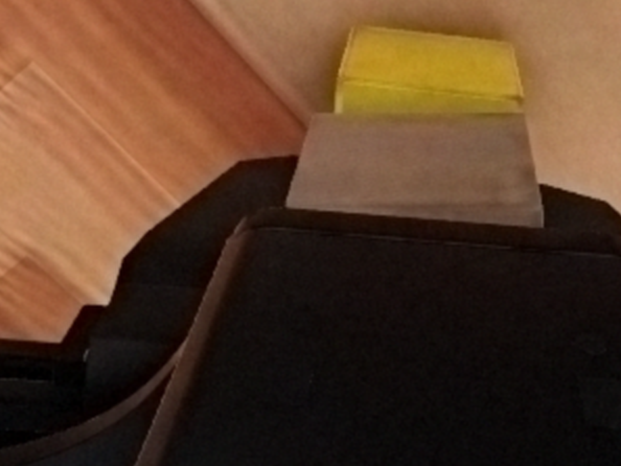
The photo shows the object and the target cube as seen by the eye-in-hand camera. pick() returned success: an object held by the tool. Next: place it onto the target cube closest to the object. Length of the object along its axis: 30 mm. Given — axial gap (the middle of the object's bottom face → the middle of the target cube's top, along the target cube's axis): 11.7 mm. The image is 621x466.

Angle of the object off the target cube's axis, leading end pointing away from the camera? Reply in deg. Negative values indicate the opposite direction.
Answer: -1.4
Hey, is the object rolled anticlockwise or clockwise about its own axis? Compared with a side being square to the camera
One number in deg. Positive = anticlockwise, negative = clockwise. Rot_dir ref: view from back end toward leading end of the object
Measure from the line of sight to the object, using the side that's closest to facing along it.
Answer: 3.5
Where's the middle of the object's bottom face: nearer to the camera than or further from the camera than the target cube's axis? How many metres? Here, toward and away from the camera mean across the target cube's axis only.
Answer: nearer, 0.0004 m
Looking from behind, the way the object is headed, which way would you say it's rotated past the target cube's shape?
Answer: Counterclockwise.
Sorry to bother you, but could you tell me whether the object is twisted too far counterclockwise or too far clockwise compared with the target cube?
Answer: Counterclockwise
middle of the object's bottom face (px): [420, 202]
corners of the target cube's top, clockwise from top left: [335, 76], [526, 97], [500, 260], [323, 243]
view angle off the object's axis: 27.2°
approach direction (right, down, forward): [-0.02, -0.43, 0.90]
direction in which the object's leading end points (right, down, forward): [-0.01, -0.46, 0.89]
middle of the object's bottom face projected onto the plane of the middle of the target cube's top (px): [422, 170]
